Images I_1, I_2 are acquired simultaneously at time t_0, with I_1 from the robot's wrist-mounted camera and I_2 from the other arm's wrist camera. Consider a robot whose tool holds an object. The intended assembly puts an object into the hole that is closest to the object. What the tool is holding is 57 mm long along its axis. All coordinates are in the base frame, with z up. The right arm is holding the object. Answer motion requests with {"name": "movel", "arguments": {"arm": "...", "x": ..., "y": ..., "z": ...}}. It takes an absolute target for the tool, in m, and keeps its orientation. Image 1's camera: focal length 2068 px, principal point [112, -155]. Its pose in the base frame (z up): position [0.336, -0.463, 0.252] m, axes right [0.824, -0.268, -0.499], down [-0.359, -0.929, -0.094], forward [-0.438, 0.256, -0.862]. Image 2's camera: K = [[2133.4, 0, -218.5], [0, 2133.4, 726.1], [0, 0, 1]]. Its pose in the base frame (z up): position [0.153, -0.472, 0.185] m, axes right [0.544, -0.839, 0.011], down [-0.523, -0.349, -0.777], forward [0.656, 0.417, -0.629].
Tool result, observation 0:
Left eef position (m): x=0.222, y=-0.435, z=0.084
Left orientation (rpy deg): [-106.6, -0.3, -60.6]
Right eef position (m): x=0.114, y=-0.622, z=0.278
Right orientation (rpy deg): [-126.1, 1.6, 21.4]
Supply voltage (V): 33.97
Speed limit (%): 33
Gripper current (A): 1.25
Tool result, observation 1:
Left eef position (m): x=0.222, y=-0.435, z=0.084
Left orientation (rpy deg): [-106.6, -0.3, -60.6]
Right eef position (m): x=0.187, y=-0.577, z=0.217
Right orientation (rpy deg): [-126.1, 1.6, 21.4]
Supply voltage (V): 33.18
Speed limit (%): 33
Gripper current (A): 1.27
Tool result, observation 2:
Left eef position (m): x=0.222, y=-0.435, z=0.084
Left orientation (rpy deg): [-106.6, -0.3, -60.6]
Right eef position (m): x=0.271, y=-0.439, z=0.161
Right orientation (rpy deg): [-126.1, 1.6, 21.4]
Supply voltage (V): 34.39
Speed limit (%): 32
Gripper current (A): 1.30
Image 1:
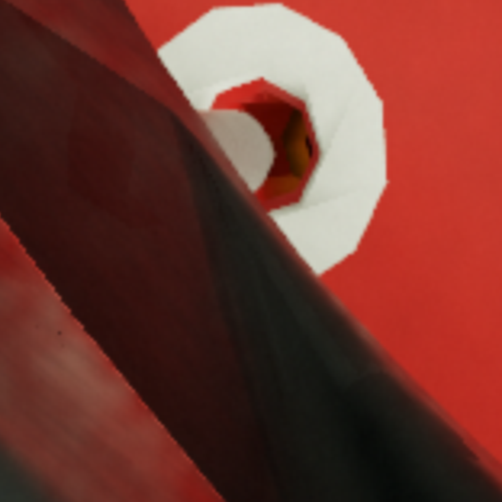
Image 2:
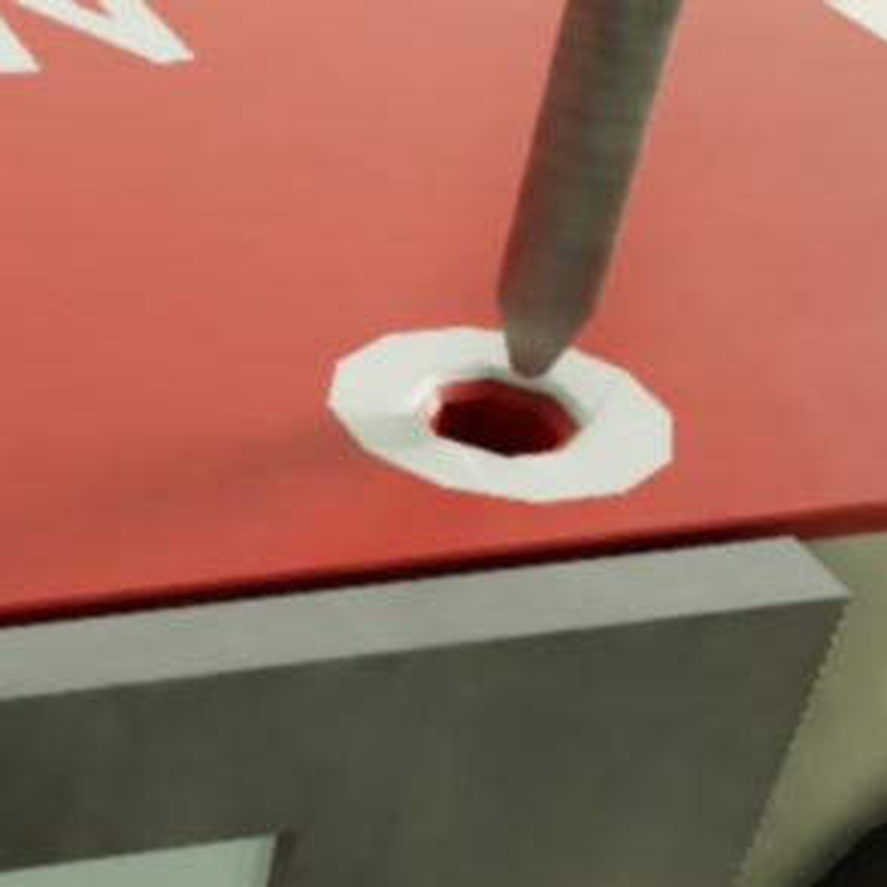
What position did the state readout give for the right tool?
x=0.271, y=-0.439, z=0.161
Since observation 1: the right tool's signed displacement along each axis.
x=0.084, y=0.138, z=-0.056
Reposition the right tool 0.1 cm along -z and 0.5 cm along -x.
{"name": "movel", "arguments": {"arm": "right", "x": 0.266, "y": -0.439, "z": 0.160}}
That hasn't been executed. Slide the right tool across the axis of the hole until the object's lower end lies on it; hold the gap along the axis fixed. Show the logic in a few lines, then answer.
Now at x=0.271, y=-0.439, z=0.161
Move by x=-0.001, y=0.001, z=0.000
x: 0.271 - 0.001 = 0.270
y: -0.439 + 0.001 = -0.438
z: 0.161 + 0.000 = 0.161
Answer: {"name": "movel", "arguments": {"arm": "right", "x": 0.270, "y": -0.438, "z": 0.161}}
